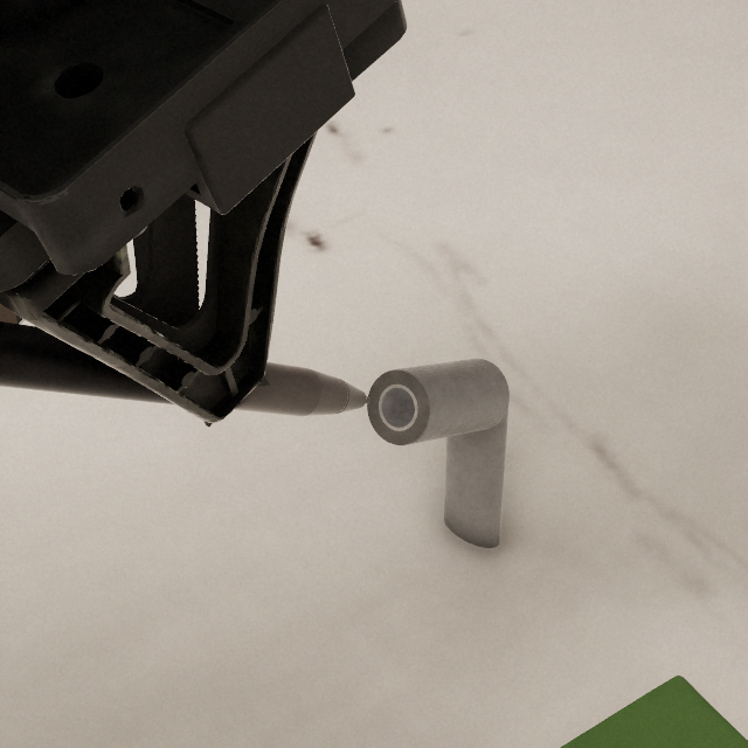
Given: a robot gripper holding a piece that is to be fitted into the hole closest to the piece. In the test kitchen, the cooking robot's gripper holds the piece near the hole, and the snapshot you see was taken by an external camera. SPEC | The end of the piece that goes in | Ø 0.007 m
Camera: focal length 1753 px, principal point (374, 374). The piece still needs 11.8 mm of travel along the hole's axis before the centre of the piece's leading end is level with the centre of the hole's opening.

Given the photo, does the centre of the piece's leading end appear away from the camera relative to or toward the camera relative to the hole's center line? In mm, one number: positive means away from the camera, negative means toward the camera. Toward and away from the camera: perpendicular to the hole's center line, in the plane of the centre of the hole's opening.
-1.6

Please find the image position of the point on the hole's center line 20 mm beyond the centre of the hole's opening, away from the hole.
(340, 417)

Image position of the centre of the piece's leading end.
(369, 400)

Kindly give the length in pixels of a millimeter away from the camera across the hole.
4.1

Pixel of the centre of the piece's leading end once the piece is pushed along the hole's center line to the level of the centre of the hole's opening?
(402, 395)

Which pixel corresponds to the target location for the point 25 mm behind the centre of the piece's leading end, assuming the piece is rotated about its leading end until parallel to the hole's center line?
(292, 412)

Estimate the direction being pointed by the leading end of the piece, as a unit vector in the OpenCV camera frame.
[0.57, 0.09, 0.82]

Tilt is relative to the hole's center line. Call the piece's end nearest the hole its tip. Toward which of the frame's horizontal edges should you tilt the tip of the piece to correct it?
Toward the top edge
